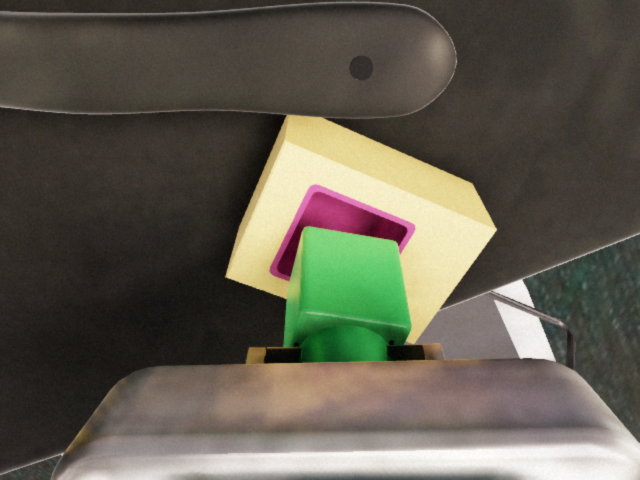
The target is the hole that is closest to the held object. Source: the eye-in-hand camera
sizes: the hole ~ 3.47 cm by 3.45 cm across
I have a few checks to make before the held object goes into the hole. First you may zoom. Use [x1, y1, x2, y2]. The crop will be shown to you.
[200, 100, 470, 370]
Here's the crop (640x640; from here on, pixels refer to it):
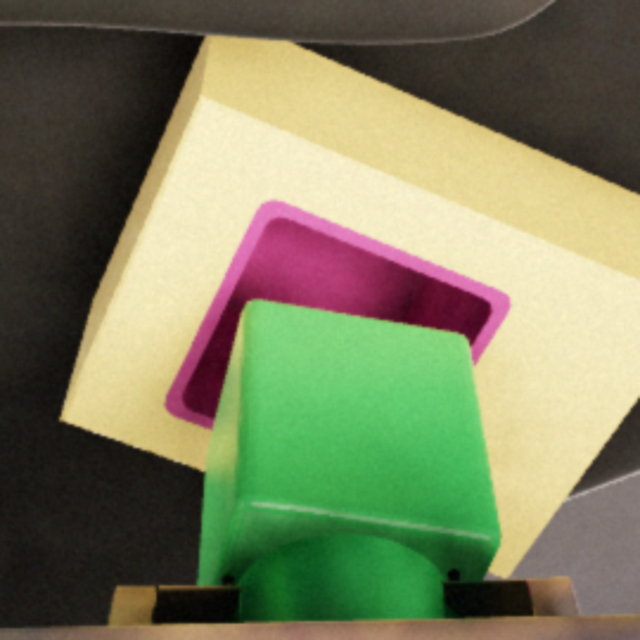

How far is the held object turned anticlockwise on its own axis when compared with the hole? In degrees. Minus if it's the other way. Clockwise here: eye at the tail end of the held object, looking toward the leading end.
+12

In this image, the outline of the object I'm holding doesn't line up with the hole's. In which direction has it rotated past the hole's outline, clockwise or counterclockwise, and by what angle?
Counterclockwise, 12°.

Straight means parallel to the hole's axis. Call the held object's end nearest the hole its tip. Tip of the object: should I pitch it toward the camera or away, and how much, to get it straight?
Away, 9°

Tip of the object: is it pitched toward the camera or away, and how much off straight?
Toward, 9°

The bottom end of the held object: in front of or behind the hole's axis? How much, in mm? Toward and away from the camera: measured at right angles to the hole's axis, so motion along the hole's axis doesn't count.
Behind, 3 mm

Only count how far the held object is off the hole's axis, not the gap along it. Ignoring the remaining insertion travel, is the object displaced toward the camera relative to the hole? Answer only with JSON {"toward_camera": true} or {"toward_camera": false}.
{"toward_camera": false}

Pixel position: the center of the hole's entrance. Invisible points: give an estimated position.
(333, 356)

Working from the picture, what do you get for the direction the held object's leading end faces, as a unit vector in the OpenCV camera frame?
[0.00, -0.65, 0.76]

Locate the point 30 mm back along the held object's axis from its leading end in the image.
(338, 564)

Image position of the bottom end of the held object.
(332, 395)

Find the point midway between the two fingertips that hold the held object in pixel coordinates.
(341, 621)

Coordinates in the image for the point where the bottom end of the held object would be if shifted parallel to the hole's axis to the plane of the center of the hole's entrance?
(331, 372)

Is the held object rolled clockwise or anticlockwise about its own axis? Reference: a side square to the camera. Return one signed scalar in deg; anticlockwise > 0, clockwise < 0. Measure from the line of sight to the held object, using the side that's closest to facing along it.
-15

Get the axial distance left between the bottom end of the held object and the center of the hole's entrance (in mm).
6 mm

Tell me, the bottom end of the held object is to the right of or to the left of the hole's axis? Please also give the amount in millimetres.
0 mm

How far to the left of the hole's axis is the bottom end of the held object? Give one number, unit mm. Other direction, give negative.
0
